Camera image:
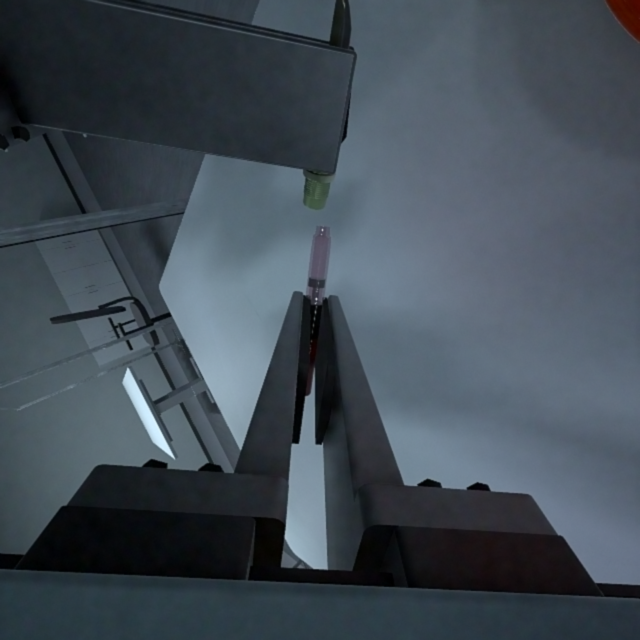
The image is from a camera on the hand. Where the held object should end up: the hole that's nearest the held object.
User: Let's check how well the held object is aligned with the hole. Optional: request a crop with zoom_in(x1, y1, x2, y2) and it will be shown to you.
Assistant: zoom_in(250, 160, 410, 320)
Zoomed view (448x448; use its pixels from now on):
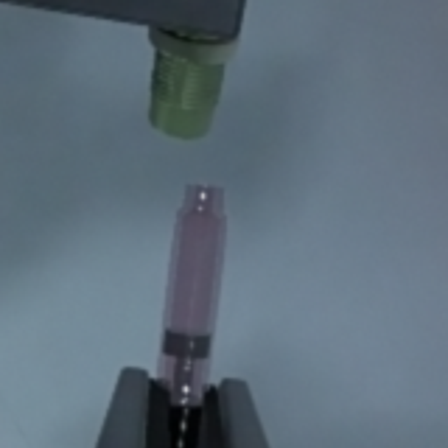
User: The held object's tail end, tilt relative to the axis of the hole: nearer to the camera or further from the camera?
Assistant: Nearer
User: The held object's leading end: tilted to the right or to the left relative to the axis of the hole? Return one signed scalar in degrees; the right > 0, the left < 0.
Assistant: -4
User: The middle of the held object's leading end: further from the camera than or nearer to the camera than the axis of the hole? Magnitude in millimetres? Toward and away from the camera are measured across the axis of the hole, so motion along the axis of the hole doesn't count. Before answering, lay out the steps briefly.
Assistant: Leading end at [205, 185], hole at [179, 125]
Gap along the axis ≈ 5.6 mm
Pushed straight in, it lands at [213, 145]
Its miss has a component of 13.4 px nearer to the camera
Scale that way ≈ 3.32 px/mm
Offset = 13.4 / 3.32 = 4.0 mm
So: 4.0 mm nearer
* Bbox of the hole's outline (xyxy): [152, 112, 206, 138]
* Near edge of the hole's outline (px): [177, 137]
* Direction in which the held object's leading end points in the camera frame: [0.12, -0.95, -0.29]
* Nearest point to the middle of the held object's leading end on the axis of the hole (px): [173, 164]
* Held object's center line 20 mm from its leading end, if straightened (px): [182, 307]
